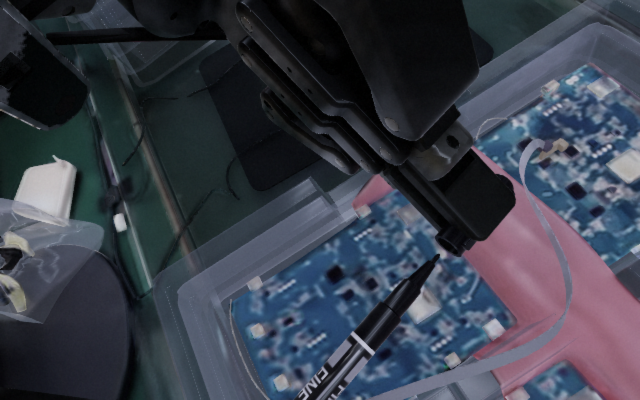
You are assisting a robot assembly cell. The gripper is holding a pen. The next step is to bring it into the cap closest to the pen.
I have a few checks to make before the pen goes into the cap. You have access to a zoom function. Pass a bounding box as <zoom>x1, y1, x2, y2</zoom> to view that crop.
<zoom>400, 220, 520, 340</zoom>
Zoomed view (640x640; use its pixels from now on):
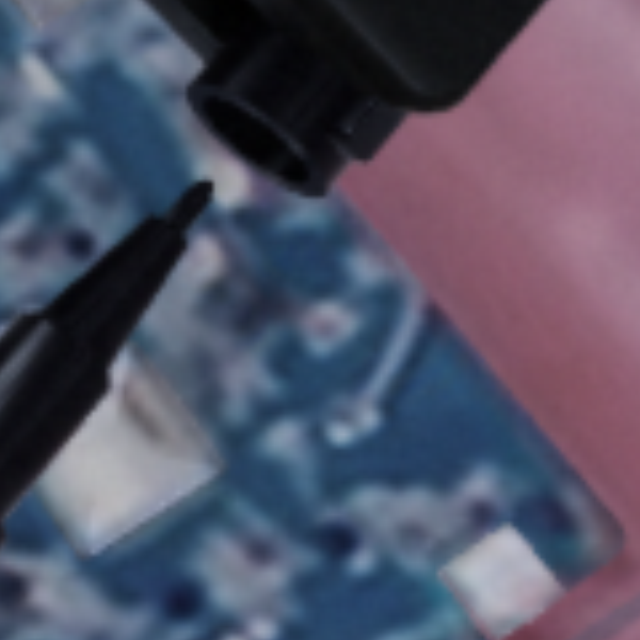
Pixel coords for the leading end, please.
(210, 181)
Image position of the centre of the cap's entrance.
(255, 139)
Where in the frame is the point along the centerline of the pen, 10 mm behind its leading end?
(113, 294)
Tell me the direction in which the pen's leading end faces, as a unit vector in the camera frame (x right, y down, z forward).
[0.68, -0.71, 0.18]
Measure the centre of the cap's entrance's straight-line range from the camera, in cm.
14.5 cm
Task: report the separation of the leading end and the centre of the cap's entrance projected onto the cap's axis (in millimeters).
4
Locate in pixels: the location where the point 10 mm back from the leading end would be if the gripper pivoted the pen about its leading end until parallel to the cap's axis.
(112, 292)
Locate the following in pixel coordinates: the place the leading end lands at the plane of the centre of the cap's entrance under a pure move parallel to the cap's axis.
(245, 142)
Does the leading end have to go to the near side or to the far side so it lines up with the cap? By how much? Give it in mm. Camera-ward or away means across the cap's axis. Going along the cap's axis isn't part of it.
2 mm to the near side
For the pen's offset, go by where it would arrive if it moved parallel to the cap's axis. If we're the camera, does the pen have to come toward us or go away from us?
toward us
